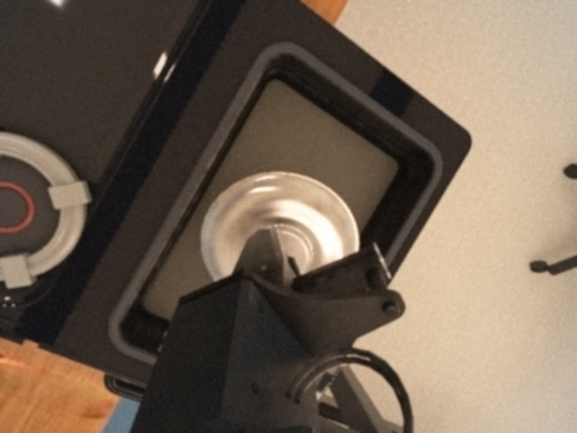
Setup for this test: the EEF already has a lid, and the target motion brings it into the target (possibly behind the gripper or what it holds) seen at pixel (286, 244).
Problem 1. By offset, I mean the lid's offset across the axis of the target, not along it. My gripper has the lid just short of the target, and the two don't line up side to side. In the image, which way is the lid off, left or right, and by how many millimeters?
Left, 8.5 mm

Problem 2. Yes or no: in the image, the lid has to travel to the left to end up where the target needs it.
No

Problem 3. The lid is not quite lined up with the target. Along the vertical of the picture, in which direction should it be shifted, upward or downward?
Downward

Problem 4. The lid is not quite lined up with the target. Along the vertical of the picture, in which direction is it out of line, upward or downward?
Upward

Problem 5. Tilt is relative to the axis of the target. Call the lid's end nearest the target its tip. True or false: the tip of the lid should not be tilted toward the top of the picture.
True

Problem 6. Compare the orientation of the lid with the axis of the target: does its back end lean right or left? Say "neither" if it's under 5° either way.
left

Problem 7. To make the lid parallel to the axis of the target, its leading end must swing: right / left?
left
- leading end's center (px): (279, 247)
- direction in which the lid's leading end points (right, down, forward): [0.02, -0.40, 0.91]
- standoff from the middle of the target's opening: 20.3 mm
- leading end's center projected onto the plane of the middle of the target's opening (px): (274, 240)
